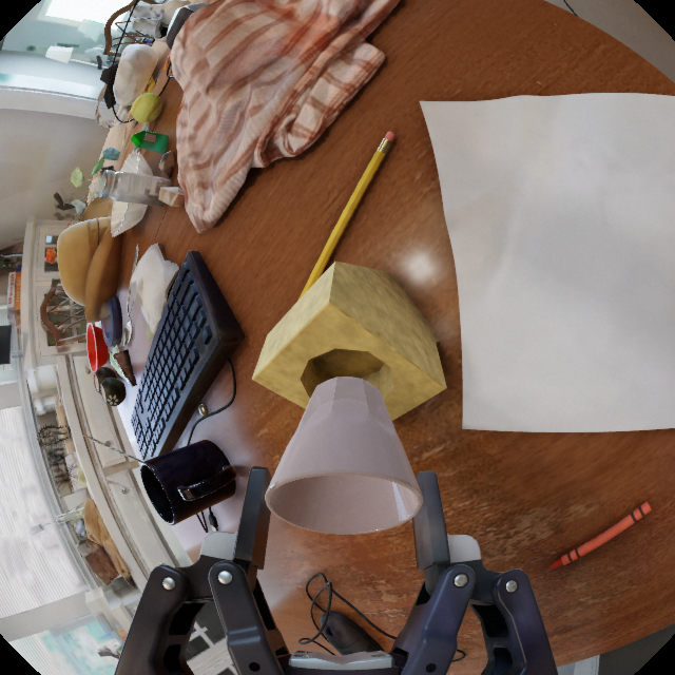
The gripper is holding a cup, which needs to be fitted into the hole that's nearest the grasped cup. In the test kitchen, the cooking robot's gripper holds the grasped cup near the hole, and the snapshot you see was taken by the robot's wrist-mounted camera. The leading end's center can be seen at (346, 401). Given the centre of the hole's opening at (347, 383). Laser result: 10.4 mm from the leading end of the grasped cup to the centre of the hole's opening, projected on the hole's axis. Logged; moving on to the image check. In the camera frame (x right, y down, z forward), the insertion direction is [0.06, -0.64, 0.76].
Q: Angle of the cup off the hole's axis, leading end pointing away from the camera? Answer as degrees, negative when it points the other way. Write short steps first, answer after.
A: If it were straight, the cup would be seen about 52° from end-on
It's seen about 47° from end-on
Its back end leans 52 - 47 = 5° closer to the camera, so its leading end points farther from the camera
So: 5
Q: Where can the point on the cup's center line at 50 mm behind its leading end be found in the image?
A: (344, 494)
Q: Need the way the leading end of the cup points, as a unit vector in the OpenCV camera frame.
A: [0.04, -0.57, 0.82]
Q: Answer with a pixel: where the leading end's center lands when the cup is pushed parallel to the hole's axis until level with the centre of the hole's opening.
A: (347, 385)
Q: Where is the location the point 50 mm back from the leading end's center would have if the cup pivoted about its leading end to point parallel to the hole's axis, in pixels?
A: (340, 498)
